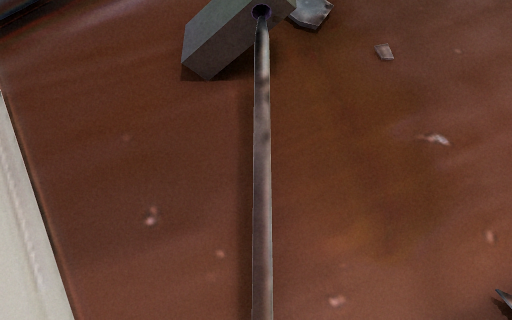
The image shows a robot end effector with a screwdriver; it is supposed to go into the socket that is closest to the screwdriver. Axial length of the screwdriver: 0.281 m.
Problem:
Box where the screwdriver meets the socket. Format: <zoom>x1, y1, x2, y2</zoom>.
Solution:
<zoom>200, 0, 300, 100</zoom>
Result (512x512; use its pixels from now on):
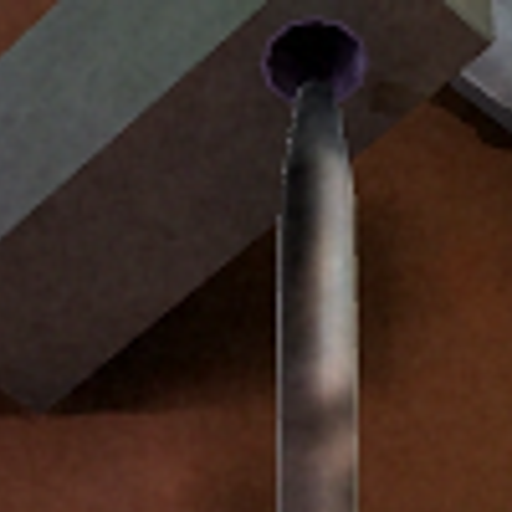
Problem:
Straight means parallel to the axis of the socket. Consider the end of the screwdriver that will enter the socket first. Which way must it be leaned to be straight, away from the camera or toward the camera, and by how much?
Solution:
Away from the camera, 5.2°
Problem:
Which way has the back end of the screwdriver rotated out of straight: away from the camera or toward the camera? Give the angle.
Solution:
Away from the camera, 5.2°
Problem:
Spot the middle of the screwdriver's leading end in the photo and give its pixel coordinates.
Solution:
(316, 93)
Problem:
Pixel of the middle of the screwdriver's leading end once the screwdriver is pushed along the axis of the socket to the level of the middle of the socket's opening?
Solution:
(315, 67)
